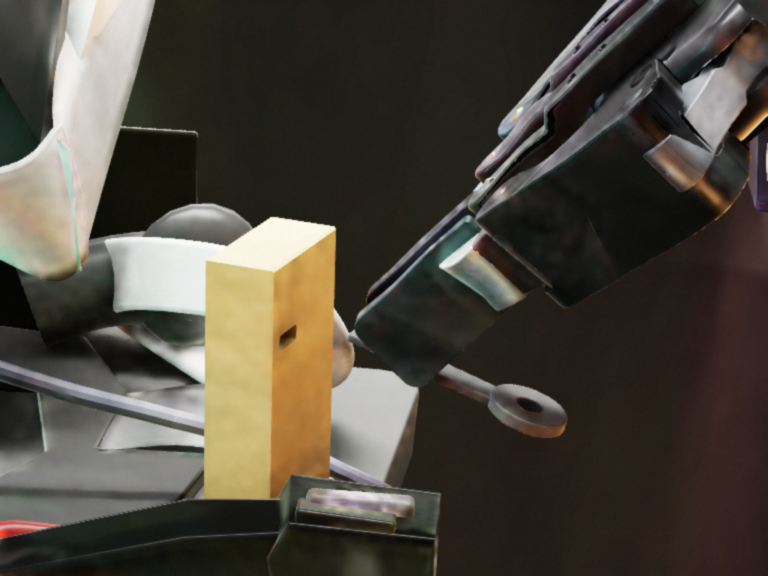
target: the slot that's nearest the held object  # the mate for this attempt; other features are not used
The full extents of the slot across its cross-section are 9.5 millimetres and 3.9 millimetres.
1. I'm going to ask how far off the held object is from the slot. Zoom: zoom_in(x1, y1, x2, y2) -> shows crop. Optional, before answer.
zoom_in(240, 220, 480, 460)
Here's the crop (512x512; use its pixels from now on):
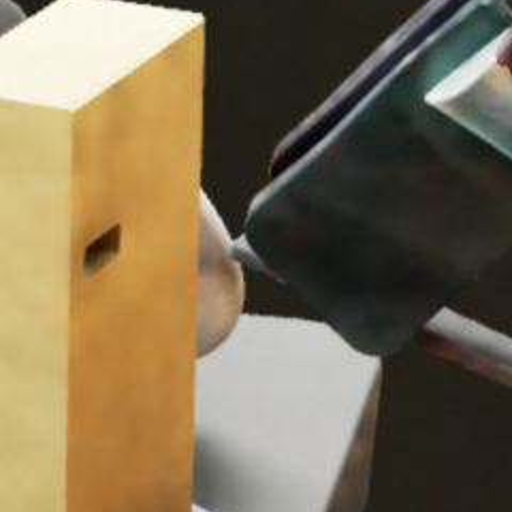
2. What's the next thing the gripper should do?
Swing the held object's back end 15° toward the top of the picture and 8° nearer to the camera, pivoting on its leading end. Roll it 2° anticlockwise, as seen from its back end. Move the held object 3.9 mm toward the bottom of the picture. Then push it straight in.
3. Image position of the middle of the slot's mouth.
(102, 251)
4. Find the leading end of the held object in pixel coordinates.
(241, 238)
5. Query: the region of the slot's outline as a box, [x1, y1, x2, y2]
[83, 224, 120, 279]
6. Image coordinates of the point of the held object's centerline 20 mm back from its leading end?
(410, 316)
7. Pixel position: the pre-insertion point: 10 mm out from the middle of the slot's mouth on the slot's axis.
(188, 266)
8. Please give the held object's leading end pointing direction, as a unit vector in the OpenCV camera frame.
[-0.89, -0.40, 0.22]
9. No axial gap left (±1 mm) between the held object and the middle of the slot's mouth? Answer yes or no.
No
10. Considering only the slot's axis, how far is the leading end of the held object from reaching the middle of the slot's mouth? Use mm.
15.6 mm
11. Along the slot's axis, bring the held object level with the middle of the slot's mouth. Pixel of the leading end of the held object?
(107, 215)
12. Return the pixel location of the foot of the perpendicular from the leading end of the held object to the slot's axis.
(236, 275)
